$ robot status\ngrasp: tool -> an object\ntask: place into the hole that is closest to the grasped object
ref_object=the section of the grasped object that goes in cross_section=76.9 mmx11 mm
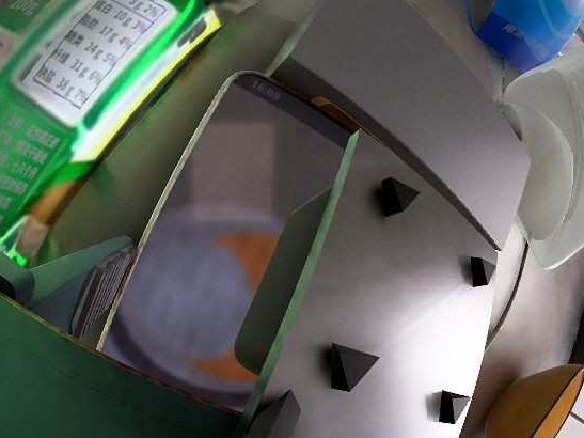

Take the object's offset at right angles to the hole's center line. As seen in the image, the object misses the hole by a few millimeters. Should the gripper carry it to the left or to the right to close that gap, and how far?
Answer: To the right, 32 mm
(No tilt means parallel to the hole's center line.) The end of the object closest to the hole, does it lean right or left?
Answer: It leans right.
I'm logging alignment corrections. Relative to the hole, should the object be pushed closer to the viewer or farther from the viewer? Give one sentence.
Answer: It should be pushed farther from the viewer.
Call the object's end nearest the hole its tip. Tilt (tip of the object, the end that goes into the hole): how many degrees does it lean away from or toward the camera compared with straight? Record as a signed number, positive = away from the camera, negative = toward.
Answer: -6°
